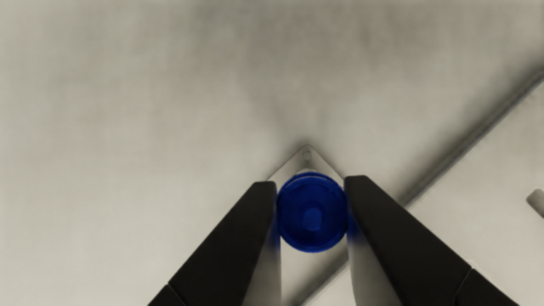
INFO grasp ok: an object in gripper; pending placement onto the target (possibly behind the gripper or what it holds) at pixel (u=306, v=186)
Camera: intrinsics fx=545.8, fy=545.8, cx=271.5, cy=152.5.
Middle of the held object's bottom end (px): (311, 207)
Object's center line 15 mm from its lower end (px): (312, 215)
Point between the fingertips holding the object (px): (304, 202)
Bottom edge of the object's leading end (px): (311, 243)
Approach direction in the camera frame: [0.06, 0.12, 0.99]
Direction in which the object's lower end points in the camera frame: [0.06, 0.01, 1.00]
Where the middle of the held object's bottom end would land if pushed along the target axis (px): (310, 208)
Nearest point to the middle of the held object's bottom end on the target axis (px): (306, 182)
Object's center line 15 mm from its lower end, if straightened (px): (312, 205)
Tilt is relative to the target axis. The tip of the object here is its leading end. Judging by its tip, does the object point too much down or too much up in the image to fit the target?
up
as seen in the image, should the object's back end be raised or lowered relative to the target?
it should be raised.
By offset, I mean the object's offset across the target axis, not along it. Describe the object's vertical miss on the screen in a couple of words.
Too far down
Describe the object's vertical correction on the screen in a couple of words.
Move it up
